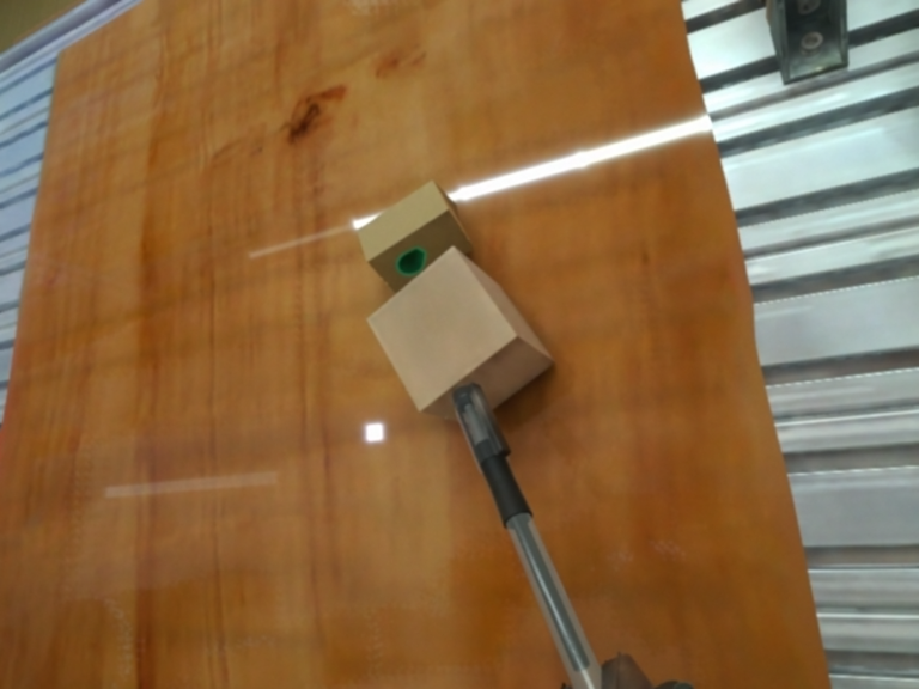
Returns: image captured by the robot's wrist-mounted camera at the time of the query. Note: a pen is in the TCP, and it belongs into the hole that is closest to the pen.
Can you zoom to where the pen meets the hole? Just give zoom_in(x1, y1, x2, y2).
zoom_in(210, 130, 590, 510)
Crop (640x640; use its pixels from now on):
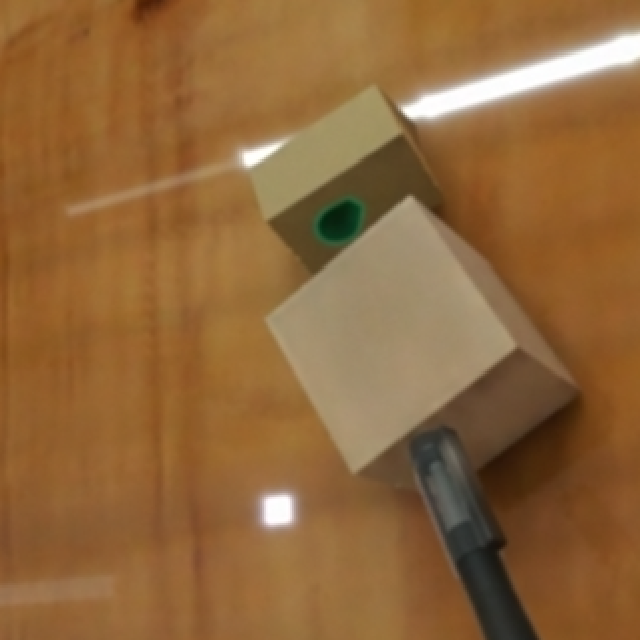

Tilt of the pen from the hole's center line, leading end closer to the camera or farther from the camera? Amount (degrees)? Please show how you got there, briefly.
If it were straight, the pen would be seen about 51° from end-on
It's seen about 49° from end-on
Its tail end leans 51 - 49 = 2° closer to the camera, so its leading end points farther from the camera
=> 2 degrees farther

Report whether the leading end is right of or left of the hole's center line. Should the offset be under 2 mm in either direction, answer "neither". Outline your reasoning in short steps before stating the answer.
Leading end at [429, 441], hole at [341, 221]
Gap along the axis ≈ 101.6 mm
Pushed straight in, it lands at [341, 222]
Its miss has a component of 0.3 px right
Scale that way ≈ 2.97 px/mm
Offset = 0.3 / 2.97 = 0.1 mm
=> neither

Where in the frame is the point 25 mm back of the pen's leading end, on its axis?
[460, 511]

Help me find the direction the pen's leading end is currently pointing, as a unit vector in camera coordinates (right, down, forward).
[-0.30, -0.63, 0.72]

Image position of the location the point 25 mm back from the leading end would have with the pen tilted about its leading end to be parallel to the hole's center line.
[459, 515]
